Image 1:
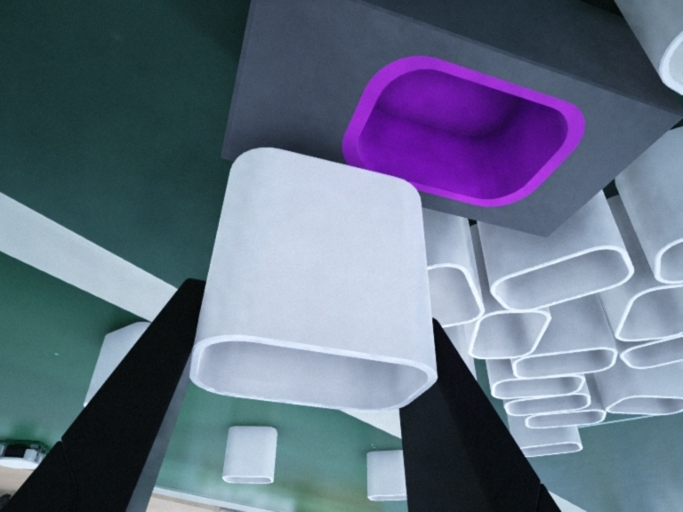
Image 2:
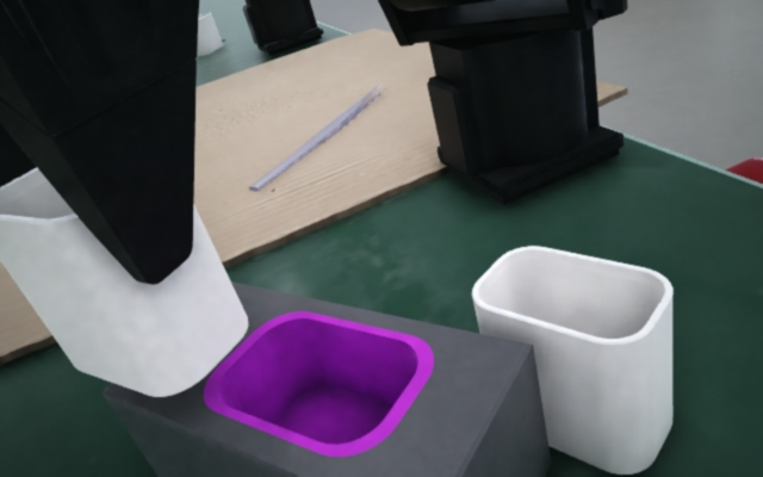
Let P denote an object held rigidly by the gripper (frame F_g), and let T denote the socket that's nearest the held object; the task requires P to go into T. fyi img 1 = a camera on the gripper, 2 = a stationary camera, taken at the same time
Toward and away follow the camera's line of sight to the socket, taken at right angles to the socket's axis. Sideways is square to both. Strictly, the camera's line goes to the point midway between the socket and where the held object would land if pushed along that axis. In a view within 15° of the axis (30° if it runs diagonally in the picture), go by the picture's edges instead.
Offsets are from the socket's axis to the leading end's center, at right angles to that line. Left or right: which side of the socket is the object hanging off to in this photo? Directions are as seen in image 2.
left
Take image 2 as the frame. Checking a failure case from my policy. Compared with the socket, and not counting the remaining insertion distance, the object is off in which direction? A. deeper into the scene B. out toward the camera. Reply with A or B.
A
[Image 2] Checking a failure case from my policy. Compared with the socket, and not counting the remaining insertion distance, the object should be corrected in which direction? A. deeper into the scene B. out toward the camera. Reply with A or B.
B
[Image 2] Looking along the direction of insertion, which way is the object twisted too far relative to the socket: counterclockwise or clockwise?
counterclockwise
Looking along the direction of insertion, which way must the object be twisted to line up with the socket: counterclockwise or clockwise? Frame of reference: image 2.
clockwise
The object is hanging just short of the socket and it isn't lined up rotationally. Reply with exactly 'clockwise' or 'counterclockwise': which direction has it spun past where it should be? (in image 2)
counterclockwise
